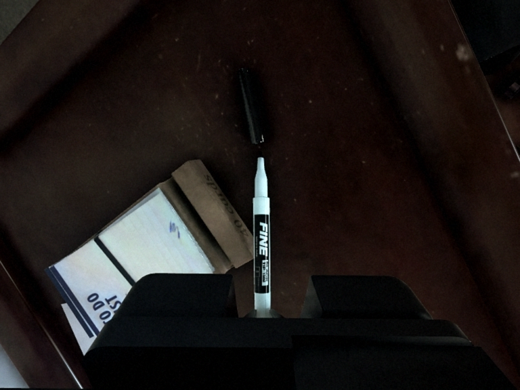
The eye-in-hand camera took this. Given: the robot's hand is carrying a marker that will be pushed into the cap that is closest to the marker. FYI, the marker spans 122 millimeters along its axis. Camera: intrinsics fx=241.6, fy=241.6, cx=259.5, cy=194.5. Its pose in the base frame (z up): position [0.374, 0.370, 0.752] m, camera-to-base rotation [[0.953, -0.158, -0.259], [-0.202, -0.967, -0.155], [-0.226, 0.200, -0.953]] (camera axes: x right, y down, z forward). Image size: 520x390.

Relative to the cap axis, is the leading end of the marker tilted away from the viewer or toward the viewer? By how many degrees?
Can't tell exactly from this view: somewhere between 10° away and 47° away. I'd look again from closer, or from another side.
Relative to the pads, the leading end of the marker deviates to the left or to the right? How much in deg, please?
Left, 1°
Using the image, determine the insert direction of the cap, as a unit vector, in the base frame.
[0.00, 1.00, 0.02]
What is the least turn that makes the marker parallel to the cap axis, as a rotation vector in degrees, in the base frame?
[22, 0, 6]
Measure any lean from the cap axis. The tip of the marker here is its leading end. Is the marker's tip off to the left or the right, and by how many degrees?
The right, 10°
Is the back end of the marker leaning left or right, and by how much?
Left, 10°
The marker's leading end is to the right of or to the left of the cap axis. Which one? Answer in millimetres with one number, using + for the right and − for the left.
0.1
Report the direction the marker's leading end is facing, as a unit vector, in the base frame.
[0.10, 0.93, -0.36]
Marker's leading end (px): (260, 150)
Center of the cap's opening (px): (258, 143)
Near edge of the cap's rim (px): (258, 142)
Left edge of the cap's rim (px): (252, 144)
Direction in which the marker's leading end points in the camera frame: [-0.01, -0.99, 0.17]
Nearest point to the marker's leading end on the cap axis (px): (260, 150)
